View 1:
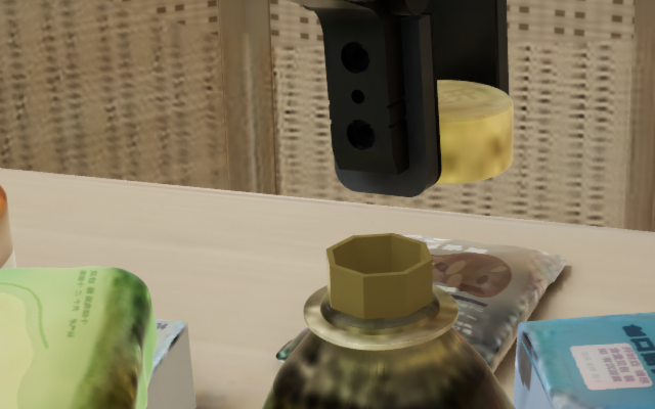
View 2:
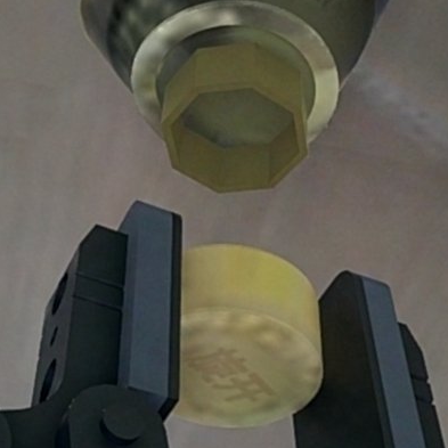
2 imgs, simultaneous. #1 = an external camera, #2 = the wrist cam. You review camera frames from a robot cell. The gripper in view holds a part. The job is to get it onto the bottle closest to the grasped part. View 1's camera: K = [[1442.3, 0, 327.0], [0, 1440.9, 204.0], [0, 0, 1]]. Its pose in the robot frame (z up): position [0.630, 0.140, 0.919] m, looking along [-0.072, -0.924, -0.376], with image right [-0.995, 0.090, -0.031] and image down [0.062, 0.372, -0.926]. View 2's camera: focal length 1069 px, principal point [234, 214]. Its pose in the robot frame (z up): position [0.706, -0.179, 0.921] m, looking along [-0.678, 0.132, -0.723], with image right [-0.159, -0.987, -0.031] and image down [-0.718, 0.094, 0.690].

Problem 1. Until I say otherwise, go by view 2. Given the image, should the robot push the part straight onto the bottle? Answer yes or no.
No. Shift the part 14.9 mm to the near side. Then push it straight on.

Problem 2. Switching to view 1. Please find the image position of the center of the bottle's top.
[378, 254]

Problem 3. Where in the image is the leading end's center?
[444, 161]

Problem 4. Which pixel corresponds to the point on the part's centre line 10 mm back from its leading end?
[445, 118]

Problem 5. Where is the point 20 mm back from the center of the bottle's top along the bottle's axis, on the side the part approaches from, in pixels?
[376, 171]

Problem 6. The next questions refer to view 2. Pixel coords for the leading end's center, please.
[224, 303]

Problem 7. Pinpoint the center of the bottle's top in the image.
[235, 139]

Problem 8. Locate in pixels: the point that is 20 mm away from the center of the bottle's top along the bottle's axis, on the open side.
[231, 223]

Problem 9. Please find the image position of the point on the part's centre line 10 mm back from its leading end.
[222, 353]

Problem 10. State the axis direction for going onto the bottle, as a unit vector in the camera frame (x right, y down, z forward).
[0.03, -0.69, 0.72]

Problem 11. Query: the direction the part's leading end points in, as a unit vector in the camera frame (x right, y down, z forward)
[0.03, -0.71, 0.70]

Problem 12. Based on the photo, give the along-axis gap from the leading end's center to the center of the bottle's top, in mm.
22.8

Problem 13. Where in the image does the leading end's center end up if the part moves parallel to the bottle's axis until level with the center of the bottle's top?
[229, 205]

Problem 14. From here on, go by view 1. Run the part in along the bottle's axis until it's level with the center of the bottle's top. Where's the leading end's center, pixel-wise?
[444, 256]

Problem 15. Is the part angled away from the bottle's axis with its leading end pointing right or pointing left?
Left

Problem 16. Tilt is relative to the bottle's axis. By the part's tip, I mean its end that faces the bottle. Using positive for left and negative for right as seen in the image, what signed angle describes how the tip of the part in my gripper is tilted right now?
1.8°
